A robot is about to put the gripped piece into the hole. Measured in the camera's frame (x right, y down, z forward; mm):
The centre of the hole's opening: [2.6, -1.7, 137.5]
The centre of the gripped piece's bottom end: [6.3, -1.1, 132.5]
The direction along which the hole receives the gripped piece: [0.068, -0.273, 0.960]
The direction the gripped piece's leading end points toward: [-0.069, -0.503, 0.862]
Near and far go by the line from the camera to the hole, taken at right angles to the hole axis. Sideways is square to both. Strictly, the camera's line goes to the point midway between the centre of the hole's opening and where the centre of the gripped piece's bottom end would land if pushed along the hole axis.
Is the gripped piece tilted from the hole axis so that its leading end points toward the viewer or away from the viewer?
Toward
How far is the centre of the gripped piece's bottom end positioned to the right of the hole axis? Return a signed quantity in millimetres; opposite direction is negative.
+4.0
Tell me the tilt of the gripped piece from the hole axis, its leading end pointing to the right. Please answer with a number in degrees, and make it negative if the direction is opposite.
-9
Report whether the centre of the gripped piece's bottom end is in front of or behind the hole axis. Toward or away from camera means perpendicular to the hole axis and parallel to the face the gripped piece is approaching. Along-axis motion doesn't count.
In front
